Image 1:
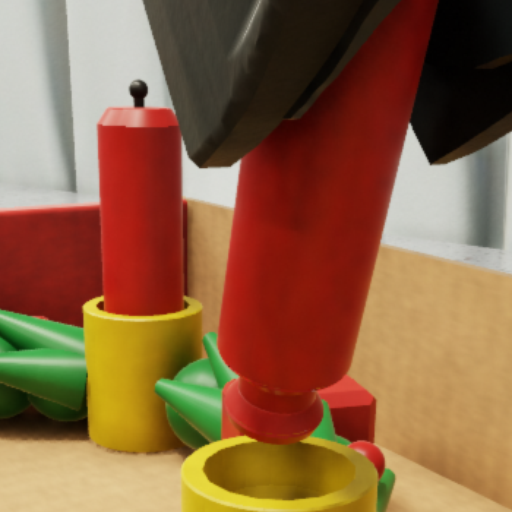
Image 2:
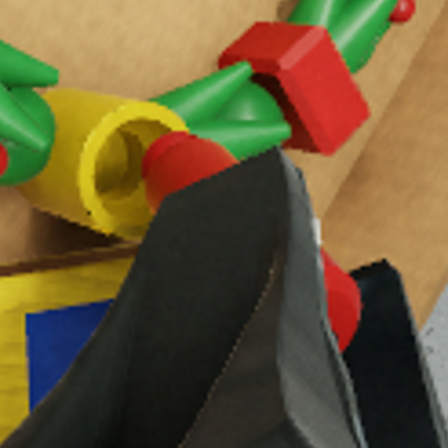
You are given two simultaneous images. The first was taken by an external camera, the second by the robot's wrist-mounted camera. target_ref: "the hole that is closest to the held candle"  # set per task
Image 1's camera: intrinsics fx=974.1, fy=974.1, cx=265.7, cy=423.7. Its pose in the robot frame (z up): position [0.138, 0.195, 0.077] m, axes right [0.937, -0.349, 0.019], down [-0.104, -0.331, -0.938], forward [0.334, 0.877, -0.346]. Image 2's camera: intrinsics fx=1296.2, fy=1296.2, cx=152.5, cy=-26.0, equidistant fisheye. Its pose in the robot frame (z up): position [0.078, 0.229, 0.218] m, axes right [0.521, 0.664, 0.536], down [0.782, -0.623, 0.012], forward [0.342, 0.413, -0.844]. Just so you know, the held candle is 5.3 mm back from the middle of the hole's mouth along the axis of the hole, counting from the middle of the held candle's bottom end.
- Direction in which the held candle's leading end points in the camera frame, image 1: [-0.14, 0.77, 0.62]
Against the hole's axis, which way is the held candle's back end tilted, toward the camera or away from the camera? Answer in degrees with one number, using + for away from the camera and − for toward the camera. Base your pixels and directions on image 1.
-18
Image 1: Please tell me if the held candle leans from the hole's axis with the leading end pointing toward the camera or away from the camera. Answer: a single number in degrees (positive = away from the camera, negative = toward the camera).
+18
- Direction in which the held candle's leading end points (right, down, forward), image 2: [-0.28, -0.23, 0.93]
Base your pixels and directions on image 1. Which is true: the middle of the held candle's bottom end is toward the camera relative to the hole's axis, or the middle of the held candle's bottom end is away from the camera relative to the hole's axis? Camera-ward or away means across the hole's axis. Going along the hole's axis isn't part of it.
Away
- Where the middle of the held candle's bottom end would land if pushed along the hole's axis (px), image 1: (271, 456)
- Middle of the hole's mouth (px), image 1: (279, 468)
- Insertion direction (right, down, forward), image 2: [-0.54, -0.01, 0.84]
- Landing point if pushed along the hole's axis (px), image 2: (156, 157)
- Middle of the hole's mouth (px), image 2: (140, 171)
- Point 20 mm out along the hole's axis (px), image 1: (283, 307)
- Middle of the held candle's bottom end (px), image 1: (272, 416)
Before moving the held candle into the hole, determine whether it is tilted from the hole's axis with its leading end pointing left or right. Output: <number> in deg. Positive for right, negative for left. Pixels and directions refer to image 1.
-7
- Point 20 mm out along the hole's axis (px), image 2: (206, 188)
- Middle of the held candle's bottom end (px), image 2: (173, 161)
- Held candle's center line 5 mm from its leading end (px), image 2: (182, 172)
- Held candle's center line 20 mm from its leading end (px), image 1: (298, 276)
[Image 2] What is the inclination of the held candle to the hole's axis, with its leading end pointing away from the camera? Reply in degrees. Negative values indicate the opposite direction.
+11
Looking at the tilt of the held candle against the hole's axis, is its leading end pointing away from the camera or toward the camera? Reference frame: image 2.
Away
